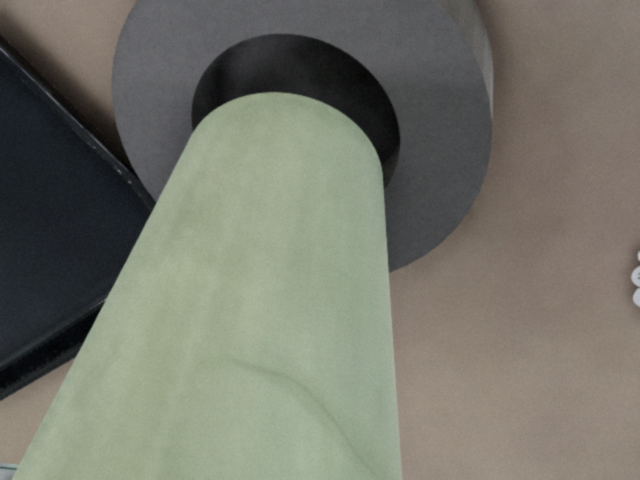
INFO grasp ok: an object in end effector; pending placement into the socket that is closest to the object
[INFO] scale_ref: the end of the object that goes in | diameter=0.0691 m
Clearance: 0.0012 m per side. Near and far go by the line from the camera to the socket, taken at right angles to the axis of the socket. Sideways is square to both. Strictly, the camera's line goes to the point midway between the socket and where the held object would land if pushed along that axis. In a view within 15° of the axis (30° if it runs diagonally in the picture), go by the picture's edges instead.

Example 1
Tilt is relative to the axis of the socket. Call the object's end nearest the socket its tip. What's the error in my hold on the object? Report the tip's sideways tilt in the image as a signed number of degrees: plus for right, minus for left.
-9°
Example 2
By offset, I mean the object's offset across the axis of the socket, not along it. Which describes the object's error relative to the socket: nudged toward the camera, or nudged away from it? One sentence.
It's nudged away from the camera.
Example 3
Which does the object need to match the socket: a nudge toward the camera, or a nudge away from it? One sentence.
It needs a nudge toward the camera.
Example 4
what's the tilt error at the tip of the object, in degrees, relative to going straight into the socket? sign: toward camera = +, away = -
+4°
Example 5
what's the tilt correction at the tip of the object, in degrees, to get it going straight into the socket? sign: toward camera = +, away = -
-4°
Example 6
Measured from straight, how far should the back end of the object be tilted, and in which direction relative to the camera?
4°, toward the camera
